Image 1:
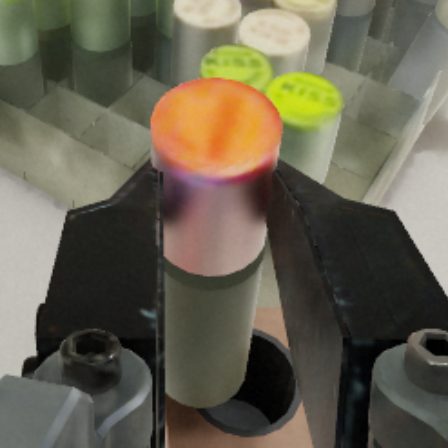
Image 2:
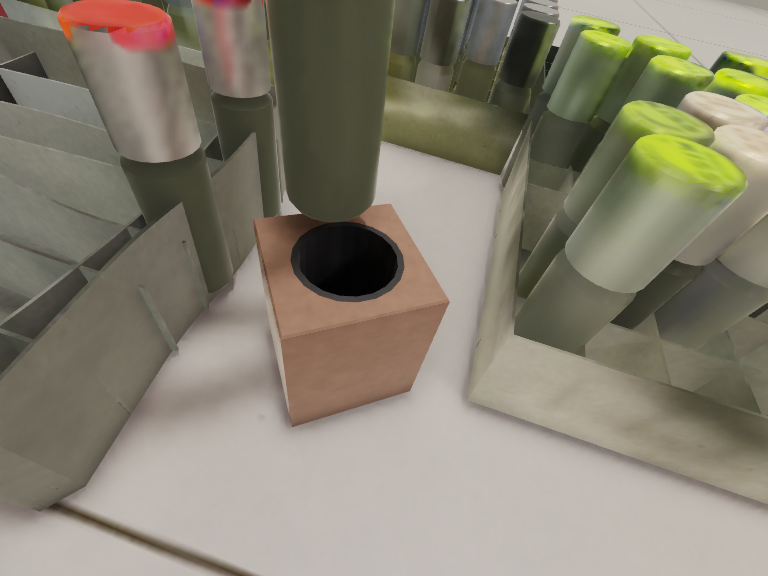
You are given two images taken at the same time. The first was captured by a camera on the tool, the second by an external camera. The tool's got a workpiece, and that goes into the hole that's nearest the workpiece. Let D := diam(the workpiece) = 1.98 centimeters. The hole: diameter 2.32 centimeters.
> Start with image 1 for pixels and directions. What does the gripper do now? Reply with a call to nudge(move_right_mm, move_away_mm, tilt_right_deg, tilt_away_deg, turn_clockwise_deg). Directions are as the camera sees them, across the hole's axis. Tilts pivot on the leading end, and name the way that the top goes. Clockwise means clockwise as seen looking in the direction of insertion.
nudge(10.0, 4.3, 1, 2, 0)
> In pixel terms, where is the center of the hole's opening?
[243, 378]
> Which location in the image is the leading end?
[199, 366]
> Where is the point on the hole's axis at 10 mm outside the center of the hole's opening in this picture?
[248, 356]
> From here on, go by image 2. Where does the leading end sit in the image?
[331, 198]
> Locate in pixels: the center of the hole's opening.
[348, 258]
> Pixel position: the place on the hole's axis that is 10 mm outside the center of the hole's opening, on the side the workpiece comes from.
[352, 224]
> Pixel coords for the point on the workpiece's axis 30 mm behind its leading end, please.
[331, 49]
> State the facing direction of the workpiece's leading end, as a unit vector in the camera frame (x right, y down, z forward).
[-0.10, 0.66, 0.74]
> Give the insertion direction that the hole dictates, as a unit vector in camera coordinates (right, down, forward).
[-0.14, 0.65, 0.75]
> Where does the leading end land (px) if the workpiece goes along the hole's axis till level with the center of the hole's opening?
[330, 229]
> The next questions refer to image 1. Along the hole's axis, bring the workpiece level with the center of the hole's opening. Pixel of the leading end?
[197, 387]
